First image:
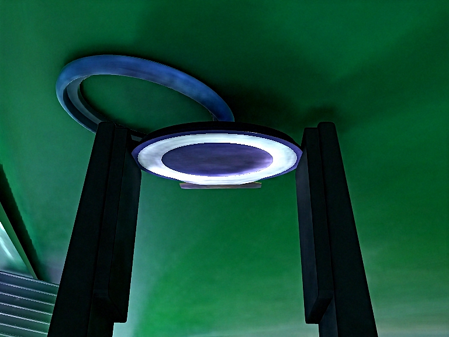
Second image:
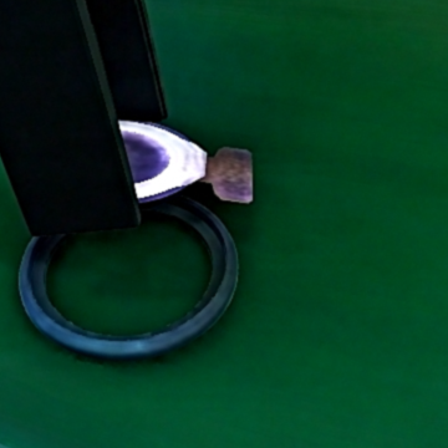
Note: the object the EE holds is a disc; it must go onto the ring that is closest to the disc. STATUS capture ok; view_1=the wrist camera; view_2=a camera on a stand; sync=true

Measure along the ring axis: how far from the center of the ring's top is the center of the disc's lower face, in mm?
7 mm
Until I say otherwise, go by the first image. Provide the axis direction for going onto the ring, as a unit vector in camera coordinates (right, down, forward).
[0.19, -0.91, 0.37]
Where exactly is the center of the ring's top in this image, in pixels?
(143, 120)
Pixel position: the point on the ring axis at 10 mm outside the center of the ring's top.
(134, 153)
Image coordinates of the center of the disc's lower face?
(218, 159)
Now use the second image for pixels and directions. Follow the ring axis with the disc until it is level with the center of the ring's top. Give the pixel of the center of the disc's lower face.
(141, 191)
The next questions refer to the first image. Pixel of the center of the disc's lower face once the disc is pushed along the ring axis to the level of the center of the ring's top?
(223, 134)
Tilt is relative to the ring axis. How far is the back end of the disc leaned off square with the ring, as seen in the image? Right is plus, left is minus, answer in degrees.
12°
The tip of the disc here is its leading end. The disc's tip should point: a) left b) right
b
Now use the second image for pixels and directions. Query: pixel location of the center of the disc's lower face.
(138, 168)
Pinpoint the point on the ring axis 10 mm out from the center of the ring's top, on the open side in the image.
(121, 226)
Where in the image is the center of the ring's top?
(126, 258)
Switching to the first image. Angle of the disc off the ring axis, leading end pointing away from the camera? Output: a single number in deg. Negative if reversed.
-3
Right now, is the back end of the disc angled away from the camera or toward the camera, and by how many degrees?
Away from the camera, 3 degrees
